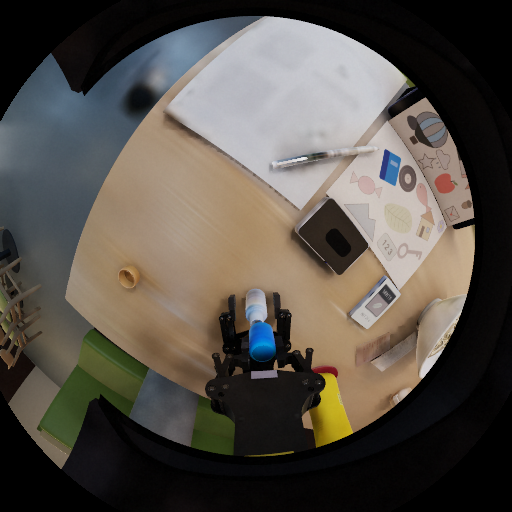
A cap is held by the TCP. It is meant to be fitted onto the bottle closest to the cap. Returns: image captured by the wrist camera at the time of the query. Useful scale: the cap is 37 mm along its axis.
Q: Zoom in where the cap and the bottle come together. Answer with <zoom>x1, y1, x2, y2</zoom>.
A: <zoom>220, 290, 320, 390</zoom>
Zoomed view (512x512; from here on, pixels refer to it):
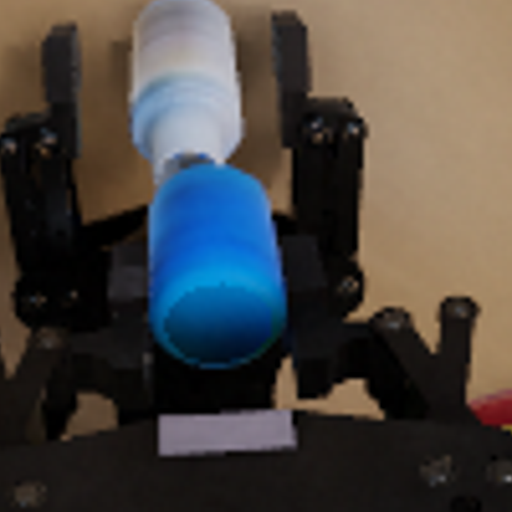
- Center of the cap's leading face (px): (210, 214)
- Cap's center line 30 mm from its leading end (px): (217, 300)
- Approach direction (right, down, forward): [-0.02, -0.35, 0.94]
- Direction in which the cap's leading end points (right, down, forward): [-0.02, -0.21, 0.98]
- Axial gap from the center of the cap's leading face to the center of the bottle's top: 9 mm
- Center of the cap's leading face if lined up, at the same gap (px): (189, 201)
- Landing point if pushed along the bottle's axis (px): (208, 188)
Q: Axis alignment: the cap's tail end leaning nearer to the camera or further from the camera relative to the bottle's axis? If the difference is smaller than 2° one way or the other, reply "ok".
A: Nearer
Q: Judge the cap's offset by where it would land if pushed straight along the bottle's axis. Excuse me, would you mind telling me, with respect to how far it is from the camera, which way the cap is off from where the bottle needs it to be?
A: Too far from the camera
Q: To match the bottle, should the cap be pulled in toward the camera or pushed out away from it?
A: Pulled in
